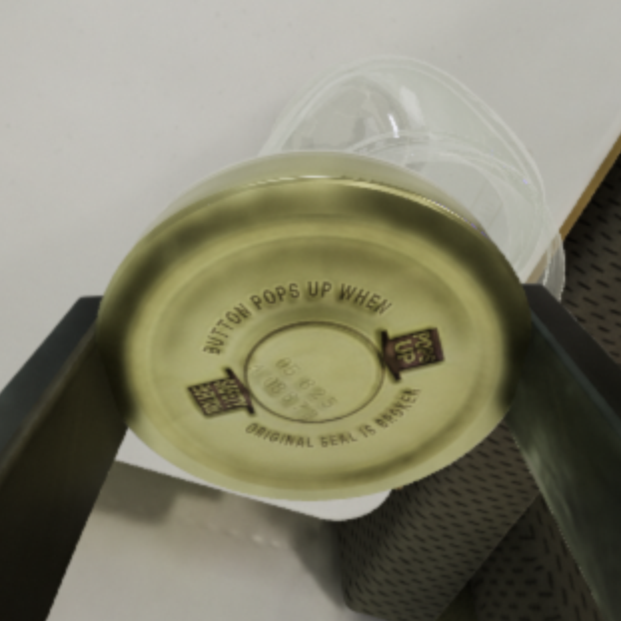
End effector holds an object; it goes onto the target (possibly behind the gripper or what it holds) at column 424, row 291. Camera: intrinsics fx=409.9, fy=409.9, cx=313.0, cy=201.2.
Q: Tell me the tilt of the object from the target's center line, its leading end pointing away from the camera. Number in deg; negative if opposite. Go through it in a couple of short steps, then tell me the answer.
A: Leading end at (314, 327)
10 mm back along its center line: (315, 373)
If it were straight, that would be at (315, 366)
The difference has a component of 6.7 px away from the camera
At about 5.46 px/mm, that's 6.7 / 5.46 = 1.2 mm
Its tail end leans asin(1.2 / 10) = 7° that way, so its leading end points towards the camera
=> -7
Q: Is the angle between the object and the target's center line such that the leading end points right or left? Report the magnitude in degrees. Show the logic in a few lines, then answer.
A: Leading end at (314, 327)
10 mm back along its center line: (315, 373)
If it were straight, that would be at (315, 366)
The difference has a component of 2.0 px left
At about 6.49 px/mm, that's 2.0 / 6.49 = 0.3 mm
Its tail end leans asin(0.3 / 10) = 2° that way, so its leading end points right
=> 2° right
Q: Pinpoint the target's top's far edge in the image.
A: (448, 402)
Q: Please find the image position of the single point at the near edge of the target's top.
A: (394, 154)
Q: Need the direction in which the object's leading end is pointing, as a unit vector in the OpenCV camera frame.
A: [-0.02, -0.43, 0.90]
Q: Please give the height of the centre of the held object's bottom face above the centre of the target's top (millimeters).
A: 10.3
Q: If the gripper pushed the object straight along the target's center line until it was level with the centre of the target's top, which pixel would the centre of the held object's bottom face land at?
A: (313, 296)
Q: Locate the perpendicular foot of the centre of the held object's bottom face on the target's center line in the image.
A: (439, 322)
